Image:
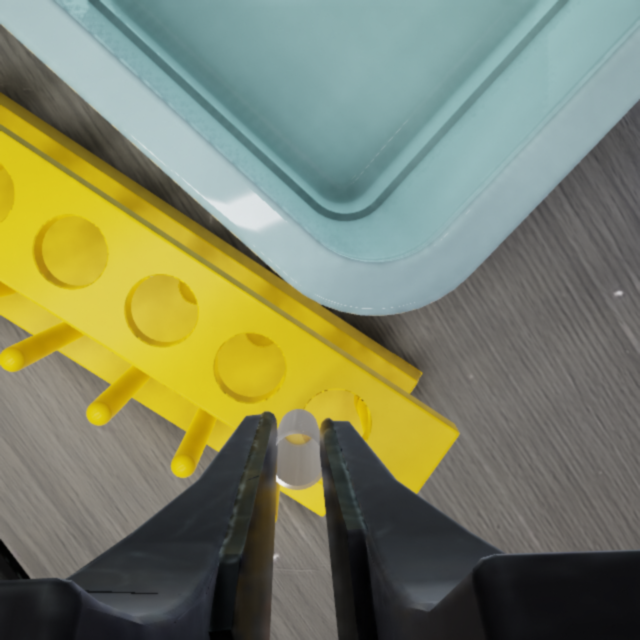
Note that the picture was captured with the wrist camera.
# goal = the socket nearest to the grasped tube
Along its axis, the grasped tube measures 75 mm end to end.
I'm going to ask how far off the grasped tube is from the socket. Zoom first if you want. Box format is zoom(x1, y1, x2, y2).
zoom(200, 260, 480, 540)
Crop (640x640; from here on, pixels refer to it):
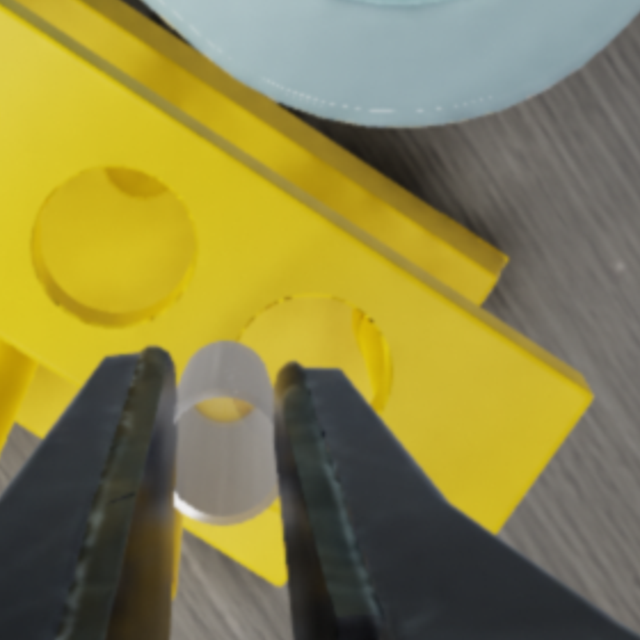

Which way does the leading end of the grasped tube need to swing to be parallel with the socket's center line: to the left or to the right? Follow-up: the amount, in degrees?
right, 1°

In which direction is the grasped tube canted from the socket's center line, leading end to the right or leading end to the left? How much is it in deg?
left, 1°
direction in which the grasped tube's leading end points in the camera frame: [-0.03, 0.06, 1.00]
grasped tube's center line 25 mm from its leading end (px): (225, 399)
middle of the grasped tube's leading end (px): (225, 381)

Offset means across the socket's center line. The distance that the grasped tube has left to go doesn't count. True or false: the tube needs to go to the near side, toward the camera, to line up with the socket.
False
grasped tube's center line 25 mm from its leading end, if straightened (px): (225, 442)
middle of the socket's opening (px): (310, 374)
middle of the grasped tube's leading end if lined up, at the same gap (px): (312, 382)
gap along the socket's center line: 4 mm
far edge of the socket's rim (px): (316, 450)
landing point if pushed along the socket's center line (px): (225, 372)

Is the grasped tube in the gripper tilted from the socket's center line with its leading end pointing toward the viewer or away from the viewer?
away

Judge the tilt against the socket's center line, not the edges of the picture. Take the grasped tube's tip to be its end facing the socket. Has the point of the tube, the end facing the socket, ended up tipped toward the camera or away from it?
Away from it

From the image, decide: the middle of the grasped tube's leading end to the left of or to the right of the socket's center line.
left

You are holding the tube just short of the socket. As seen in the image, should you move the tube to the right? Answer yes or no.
Yes
